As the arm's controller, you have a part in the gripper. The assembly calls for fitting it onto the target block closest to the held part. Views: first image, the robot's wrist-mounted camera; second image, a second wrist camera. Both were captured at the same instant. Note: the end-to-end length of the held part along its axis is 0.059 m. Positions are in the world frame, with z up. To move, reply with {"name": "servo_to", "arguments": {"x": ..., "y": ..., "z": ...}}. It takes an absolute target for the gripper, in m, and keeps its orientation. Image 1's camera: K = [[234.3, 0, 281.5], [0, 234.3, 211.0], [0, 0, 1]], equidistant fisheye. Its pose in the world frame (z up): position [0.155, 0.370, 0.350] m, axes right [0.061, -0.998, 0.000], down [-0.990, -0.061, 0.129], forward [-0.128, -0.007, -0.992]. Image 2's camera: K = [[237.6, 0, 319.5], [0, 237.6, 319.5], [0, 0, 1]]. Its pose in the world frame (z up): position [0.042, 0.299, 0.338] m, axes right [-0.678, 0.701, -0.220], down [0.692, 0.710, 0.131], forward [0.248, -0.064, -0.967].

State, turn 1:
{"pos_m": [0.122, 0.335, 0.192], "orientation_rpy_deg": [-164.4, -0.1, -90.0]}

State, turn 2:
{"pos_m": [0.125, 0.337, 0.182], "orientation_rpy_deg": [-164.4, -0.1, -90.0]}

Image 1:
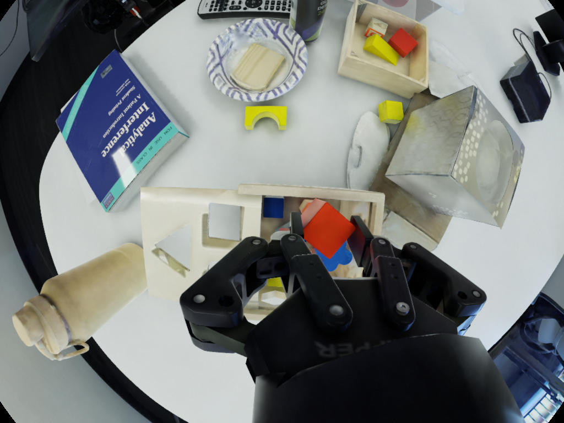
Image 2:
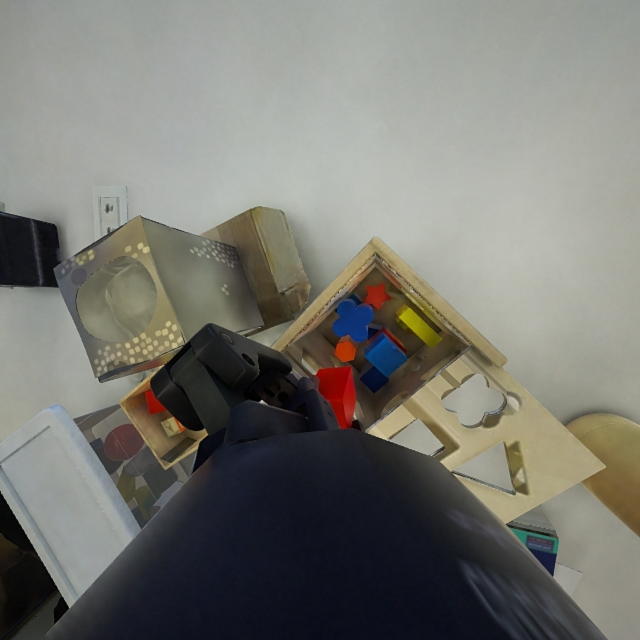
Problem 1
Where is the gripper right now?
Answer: [0.125, 0.337, 0.182]
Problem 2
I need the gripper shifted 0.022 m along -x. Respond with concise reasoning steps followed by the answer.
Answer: Now at [0.125, 0.337, 0.182]
Move by [-0.022, 0.000, 0.000]
x: 0.125 - 0.022 = 0.103
y: 0.337 + 0.000 = 0.337
z: 0.182 + 0.000 = 0.182
So: {"name": "servo_to", "arguments": {"x": 0.103, "y": 0.337, "z": 0.182}}
